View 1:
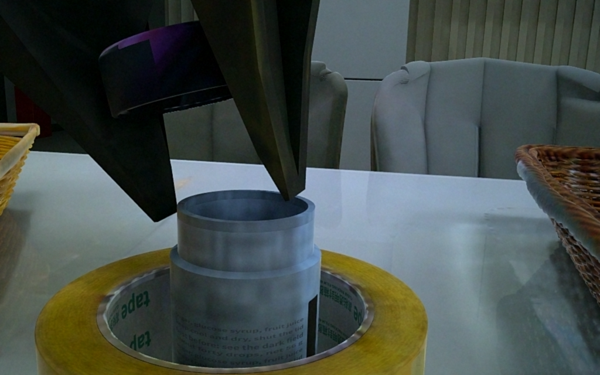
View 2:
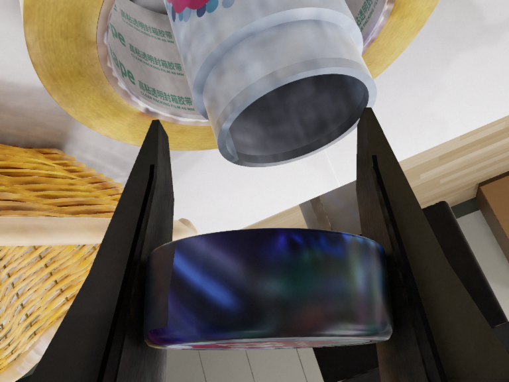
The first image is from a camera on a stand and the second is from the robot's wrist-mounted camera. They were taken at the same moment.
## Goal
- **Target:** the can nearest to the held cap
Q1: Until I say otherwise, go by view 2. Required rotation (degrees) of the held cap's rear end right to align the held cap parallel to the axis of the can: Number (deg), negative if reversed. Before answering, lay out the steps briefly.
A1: Leading end at (265, 259)
10 mm back along its center line: (267, 307)
If it were straight, that would be at (280, 305)
The difference has a component of 13.3 px left
At about 4.85 px/mm, that's 13.3 / 4.85 = 2.7 mm
Its rear end leans asin(2.7 / 10) = 16° that way, so its leading end points right
=> 16
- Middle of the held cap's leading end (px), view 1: (198, 100)
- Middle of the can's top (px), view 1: (246, 204)
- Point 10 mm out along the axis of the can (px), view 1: (247, 170)
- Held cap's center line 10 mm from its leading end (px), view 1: (189, 66)
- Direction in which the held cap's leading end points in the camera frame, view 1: [0.23, 0.97, 0.10]
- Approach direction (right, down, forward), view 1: [-0.03, 0.98, 0.21]
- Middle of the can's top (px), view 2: (297, 124)
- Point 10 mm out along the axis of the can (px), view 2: (312, 159)
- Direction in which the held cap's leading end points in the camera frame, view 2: [-0.03, -0.93, 0.36]
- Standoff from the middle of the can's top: 29.2 mm
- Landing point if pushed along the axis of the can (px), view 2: (228, 145)
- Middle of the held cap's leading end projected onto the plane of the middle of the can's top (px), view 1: (199, 196)
